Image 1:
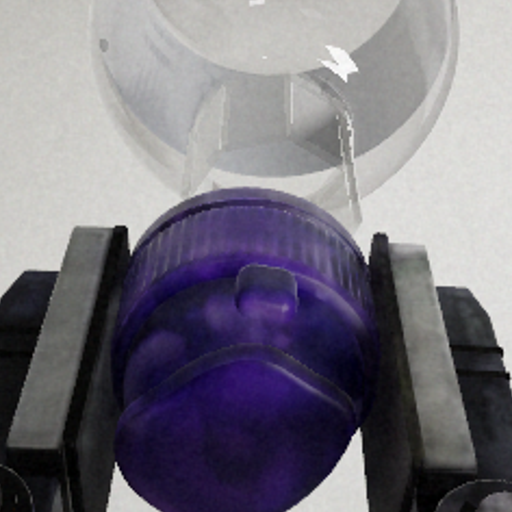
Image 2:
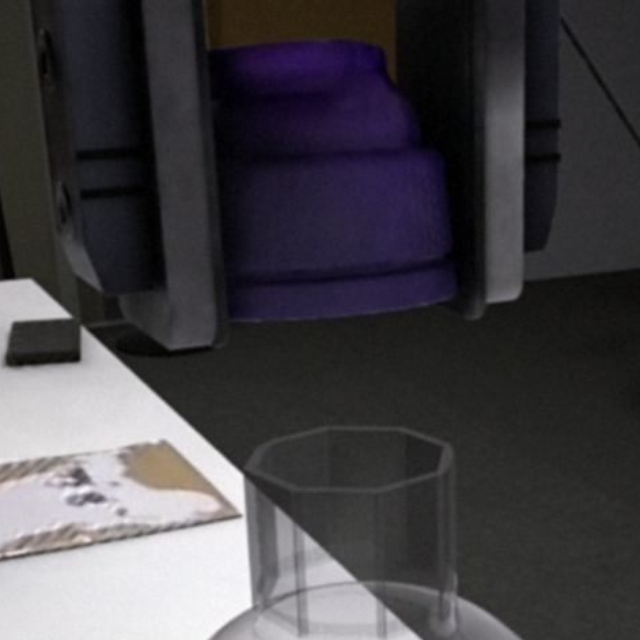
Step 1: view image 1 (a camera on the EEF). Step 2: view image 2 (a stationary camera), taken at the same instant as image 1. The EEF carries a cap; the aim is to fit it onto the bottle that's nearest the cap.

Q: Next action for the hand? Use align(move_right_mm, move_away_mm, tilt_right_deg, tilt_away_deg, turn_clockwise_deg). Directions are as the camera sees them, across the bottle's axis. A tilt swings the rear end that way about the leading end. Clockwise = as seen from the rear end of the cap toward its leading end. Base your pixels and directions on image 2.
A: align(2.8, 1.5, 3, -7, 0)
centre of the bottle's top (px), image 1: (272, 211)
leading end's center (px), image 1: (247, 299)
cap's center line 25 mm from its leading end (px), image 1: (241, 430)
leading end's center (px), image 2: (321, 304)
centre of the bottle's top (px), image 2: (350, 456)
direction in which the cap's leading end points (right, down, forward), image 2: [0.07, 0.96, 0.26]
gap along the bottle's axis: 1.95 cm
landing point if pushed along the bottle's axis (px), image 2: (328, 460)
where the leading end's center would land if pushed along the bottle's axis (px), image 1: (250, 212)
